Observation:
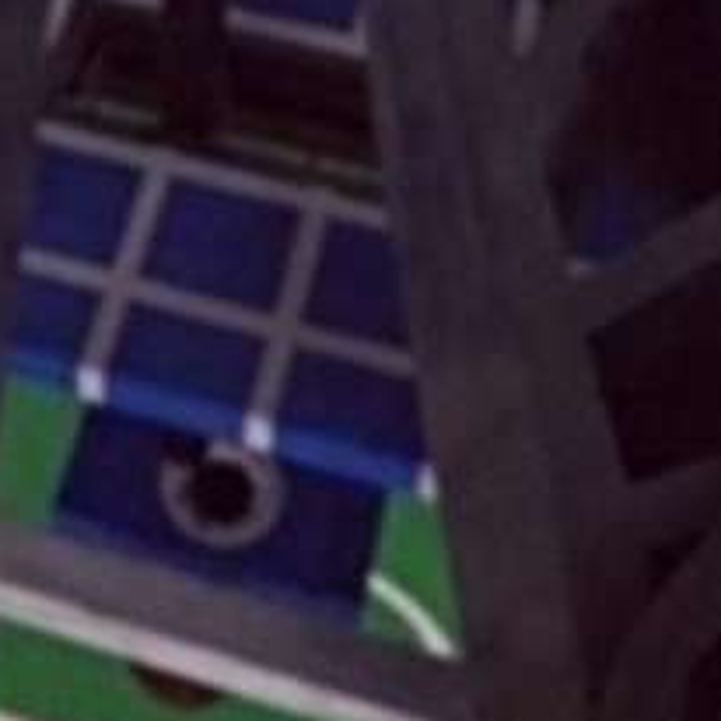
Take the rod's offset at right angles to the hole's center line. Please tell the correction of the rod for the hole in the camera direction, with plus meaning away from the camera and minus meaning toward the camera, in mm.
+2.0 mm
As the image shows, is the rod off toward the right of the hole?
No
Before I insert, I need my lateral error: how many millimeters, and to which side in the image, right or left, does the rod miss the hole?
3.8 mm, left
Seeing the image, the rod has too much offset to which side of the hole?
The left
